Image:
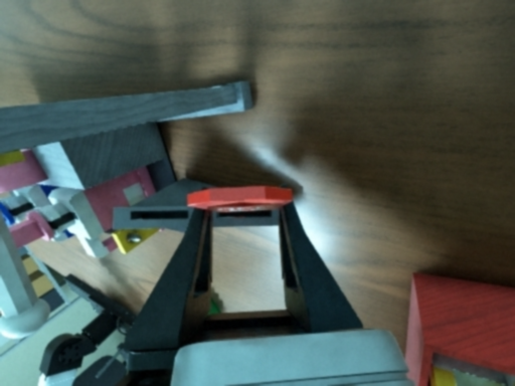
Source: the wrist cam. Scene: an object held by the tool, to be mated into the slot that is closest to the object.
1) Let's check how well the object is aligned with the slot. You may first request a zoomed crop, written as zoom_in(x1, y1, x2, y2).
zoom_in(190, 140, 310, 260)
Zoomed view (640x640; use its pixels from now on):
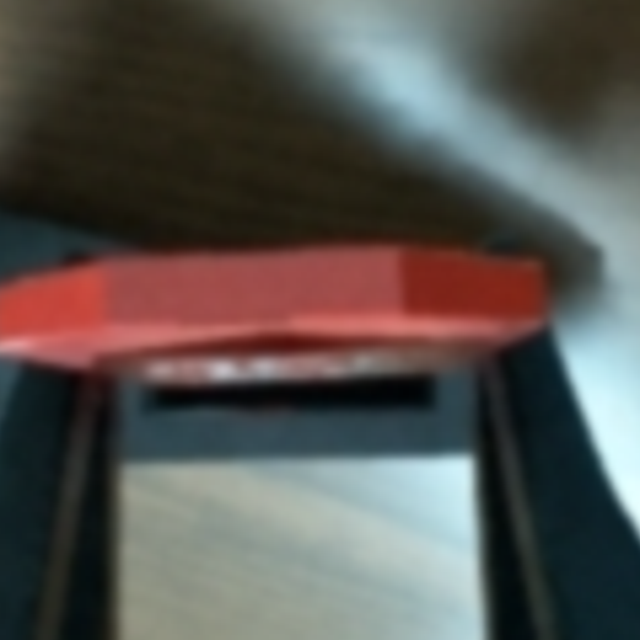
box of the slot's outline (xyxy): [139, 366, 437, 416]
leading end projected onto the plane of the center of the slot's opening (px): (306, 361)
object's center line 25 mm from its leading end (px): (299, 350)
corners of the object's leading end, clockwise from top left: (158, 351), (452, 337), (454, 370), (159, 384)
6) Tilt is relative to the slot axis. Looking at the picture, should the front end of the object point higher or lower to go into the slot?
higher
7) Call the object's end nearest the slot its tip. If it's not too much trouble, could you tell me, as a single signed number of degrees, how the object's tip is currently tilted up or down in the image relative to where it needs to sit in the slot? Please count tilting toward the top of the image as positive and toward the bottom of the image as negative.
-3.0°
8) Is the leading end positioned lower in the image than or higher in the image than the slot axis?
higher
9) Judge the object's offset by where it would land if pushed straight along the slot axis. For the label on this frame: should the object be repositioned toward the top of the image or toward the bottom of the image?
Bottom
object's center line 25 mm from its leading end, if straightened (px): (307, 361)
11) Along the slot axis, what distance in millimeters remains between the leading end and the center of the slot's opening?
Unclear when looking along the axis: about 0 to 18 mm. A side view would help.
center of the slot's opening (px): (289, 391)
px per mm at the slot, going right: 6.5
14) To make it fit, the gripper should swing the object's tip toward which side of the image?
Left
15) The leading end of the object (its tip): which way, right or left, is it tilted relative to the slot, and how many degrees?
Right, 2.5°
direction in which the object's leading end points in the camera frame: [-0.01, 0.12, 0.99]
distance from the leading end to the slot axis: 5.4 mm
